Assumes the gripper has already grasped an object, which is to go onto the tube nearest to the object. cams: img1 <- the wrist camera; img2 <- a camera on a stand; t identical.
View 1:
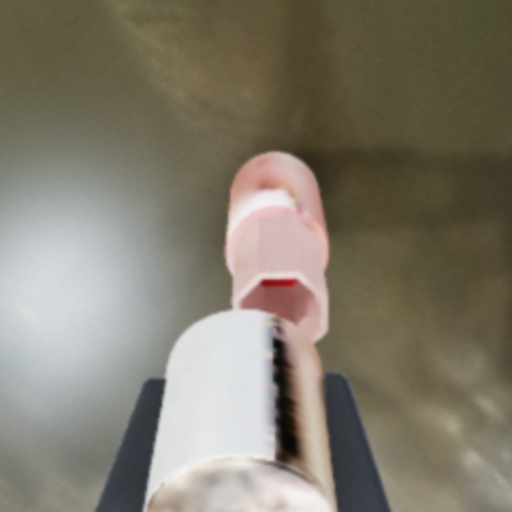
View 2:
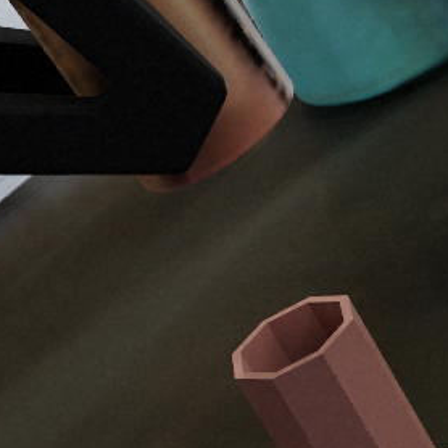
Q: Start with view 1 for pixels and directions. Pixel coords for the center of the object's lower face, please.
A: (244, 373)

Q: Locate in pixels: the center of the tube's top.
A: (279, 315)

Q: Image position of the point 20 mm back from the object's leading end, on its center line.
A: (242, 451)

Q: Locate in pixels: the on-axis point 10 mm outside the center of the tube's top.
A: (280, 339)

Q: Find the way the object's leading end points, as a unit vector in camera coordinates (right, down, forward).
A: [0.04, -0.55, 0.83]

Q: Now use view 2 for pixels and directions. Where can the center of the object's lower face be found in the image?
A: (219, 137)

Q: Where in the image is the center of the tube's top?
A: (291, 336)

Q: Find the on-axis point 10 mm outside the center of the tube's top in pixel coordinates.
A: (259, 282)

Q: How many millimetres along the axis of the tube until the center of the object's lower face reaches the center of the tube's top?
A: 30.2 mm

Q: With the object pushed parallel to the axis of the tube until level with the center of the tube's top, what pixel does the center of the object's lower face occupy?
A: (316, 303)

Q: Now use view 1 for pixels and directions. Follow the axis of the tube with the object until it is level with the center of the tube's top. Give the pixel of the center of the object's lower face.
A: (247, 295)

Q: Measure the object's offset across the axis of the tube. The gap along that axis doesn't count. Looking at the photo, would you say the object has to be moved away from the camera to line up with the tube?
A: Yes

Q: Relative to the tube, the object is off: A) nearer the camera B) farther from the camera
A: A

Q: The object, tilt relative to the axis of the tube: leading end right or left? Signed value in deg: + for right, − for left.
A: 0

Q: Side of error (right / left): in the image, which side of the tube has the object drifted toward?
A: Left

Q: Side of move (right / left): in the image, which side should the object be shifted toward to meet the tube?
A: Right

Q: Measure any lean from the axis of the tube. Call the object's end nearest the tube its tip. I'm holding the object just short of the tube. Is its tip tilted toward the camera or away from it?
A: Toward the camera.

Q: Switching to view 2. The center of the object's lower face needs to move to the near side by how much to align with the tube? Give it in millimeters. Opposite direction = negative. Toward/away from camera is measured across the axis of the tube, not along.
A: 5.8

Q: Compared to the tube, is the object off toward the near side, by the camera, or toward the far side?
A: Toward the far side, 5.8 mm.
